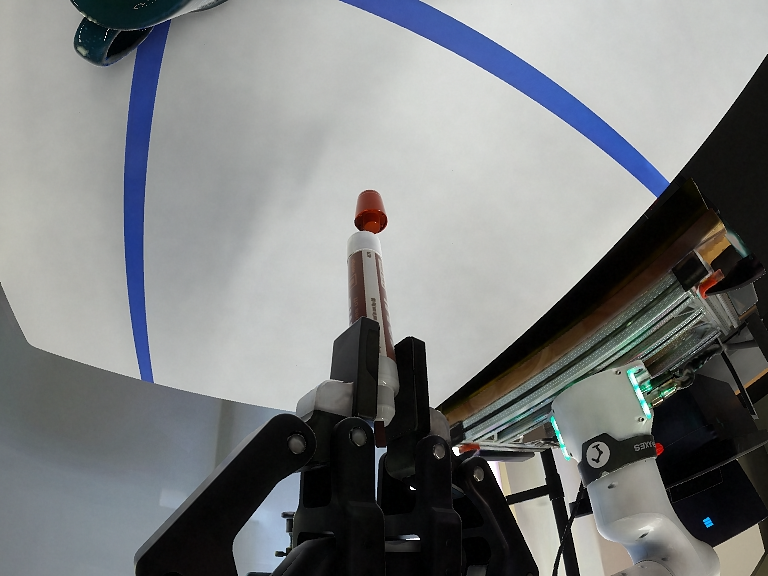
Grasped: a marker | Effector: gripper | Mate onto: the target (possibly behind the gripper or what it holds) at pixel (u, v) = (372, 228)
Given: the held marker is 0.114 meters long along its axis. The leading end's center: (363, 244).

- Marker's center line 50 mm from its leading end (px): (368, 311)
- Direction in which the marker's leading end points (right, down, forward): [-0.09, -0.65, 0.75]
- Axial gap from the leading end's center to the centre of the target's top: 12.9 mm
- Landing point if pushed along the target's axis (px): (362, 229)
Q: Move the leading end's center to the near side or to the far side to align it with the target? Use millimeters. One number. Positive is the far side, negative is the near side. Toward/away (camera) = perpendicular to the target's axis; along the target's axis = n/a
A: -0.4
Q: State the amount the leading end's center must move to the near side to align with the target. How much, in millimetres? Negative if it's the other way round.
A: 0.4
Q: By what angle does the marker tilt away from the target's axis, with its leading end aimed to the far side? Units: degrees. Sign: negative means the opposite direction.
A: 6
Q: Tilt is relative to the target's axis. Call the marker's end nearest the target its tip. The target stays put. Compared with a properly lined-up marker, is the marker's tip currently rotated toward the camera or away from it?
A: The tip is rotated 6° away from the camera.
